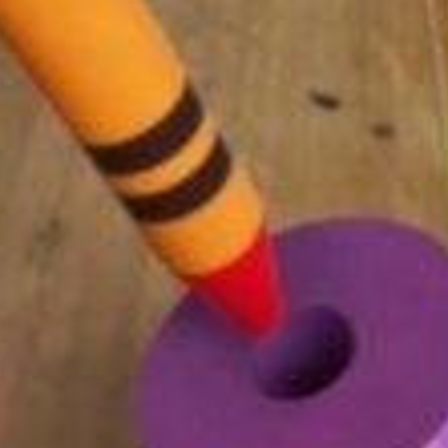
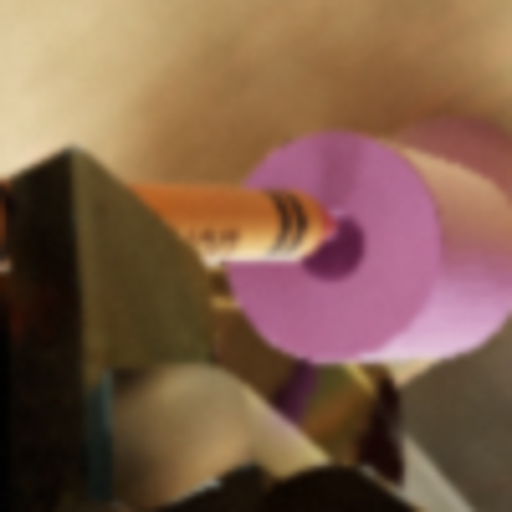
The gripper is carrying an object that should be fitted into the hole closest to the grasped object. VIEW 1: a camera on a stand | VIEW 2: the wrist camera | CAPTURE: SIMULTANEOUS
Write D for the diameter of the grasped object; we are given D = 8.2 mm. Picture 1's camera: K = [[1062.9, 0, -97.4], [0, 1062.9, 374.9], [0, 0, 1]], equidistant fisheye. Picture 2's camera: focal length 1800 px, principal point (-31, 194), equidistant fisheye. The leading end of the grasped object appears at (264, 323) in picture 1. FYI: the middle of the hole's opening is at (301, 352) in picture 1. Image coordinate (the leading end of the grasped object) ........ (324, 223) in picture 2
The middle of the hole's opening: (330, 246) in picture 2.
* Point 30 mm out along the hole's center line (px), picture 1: (120, 40)
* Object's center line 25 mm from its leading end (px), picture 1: (116, 84)
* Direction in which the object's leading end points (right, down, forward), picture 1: [0.58, 0.55, 0.60]
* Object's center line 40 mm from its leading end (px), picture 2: (183, 223)
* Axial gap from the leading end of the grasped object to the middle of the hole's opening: 2.4 mm
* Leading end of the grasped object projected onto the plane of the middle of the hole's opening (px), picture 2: (331, 224)
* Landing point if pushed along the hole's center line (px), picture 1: (275, 342)
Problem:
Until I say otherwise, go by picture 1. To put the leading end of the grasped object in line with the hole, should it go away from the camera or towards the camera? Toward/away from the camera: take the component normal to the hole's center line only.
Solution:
Towards
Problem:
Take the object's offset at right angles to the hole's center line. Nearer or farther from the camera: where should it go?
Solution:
nearer
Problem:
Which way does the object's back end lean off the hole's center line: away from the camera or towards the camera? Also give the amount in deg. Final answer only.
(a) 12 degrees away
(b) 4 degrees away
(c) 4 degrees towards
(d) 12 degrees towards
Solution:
c
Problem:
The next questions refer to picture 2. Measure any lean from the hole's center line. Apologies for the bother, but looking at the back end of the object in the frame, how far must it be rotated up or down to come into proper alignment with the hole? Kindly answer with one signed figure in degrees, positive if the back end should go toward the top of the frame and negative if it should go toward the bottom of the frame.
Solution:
+3°
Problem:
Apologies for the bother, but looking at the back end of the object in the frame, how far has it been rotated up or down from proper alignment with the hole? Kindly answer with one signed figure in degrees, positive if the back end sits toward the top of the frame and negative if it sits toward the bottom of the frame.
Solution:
-3°
